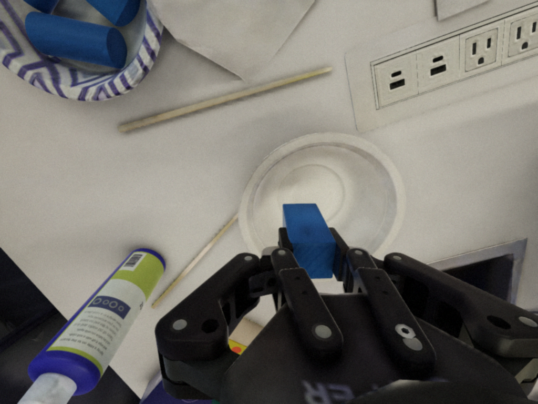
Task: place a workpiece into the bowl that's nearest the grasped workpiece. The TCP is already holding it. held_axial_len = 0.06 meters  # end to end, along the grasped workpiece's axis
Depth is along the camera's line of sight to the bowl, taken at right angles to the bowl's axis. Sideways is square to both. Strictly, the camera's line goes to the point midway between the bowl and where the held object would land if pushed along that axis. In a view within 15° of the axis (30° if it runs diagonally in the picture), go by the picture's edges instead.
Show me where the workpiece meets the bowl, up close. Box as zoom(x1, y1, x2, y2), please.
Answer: zoom(140, 10, 470, 340)
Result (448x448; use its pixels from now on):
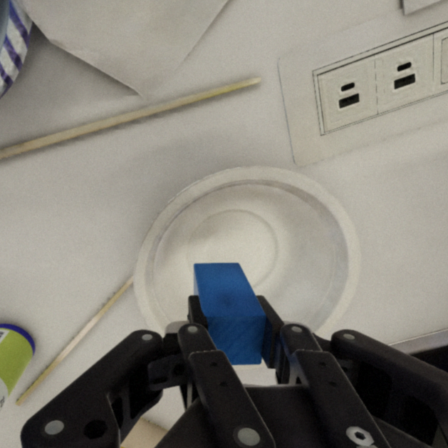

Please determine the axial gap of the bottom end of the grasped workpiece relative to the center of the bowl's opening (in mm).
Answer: 7 mm

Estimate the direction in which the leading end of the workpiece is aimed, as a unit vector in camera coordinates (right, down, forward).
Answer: [-0.02, -0.40, 0.92]

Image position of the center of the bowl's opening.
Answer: [246, 282]

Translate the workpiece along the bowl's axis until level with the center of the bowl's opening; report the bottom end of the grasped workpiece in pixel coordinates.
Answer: [214, 278]

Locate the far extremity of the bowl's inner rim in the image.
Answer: [273, 356]

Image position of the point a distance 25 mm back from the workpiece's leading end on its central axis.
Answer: [221, 302]

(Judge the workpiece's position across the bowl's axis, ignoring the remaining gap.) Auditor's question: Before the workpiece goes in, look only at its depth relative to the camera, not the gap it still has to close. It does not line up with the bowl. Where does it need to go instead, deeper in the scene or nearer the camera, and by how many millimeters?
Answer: Deeper in the scene, 12 mm

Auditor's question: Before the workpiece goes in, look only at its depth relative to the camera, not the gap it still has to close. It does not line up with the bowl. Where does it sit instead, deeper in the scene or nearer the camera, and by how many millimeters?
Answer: Nearer the camera, 12 mm

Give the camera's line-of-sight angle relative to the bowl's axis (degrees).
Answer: 31°

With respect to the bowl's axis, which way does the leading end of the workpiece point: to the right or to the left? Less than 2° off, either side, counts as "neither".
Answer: neither

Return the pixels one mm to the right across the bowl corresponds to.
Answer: 1.5

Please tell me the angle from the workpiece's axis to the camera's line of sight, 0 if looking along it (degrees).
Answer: 29°

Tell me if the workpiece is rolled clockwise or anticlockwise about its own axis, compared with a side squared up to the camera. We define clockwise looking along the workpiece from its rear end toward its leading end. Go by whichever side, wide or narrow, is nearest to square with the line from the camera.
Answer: Clockwise

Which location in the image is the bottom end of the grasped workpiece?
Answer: [215, 282]

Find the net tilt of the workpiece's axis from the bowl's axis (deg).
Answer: 0°
